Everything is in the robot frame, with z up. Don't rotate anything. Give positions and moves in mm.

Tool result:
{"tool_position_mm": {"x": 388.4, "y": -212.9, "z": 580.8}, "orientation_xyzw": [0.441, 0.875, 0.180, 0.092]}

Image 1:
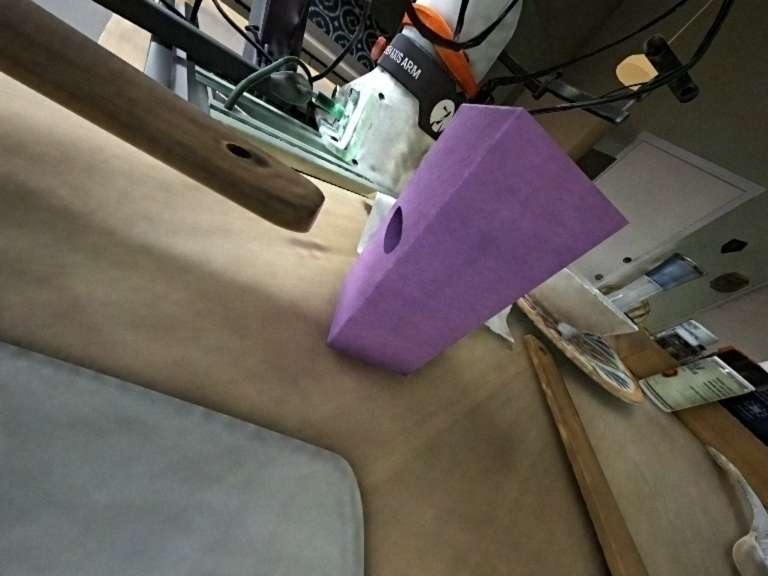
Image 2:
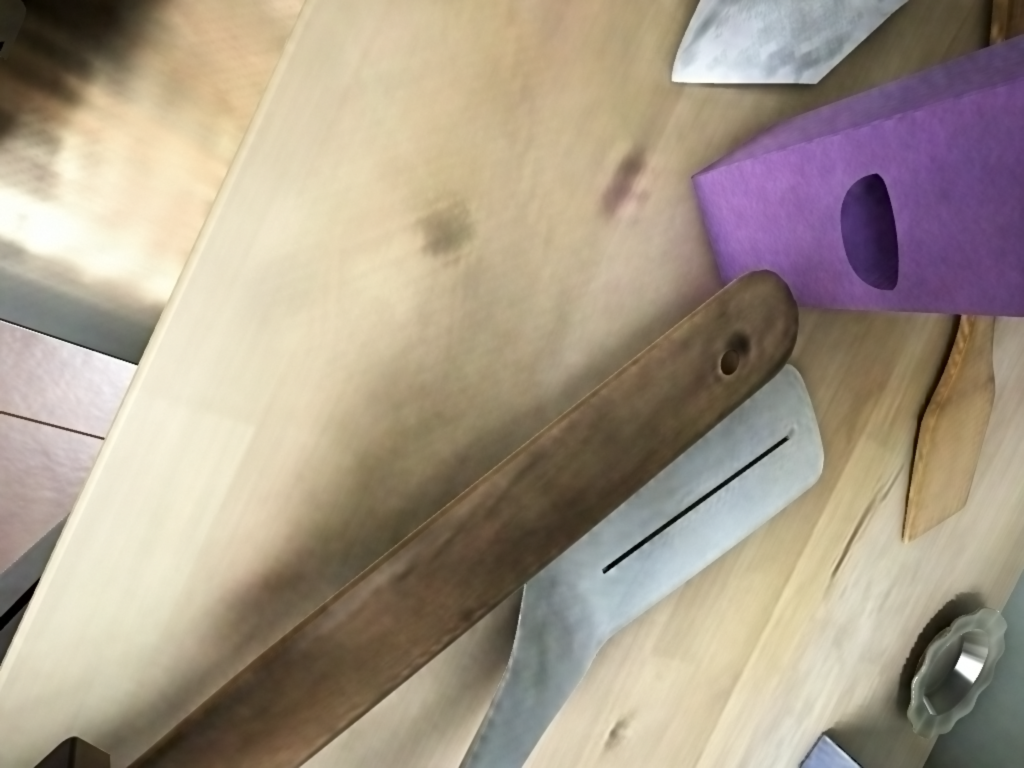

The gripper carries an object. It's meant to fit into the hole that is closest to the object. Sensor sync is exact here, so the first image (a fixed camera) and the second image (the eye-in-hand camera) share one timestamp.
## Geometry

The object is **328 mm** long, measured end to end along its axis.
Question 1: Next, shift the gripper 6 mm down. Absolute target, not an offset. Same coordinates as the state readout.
{"x": 388.4, "y": -212.9, "z": 574.8}
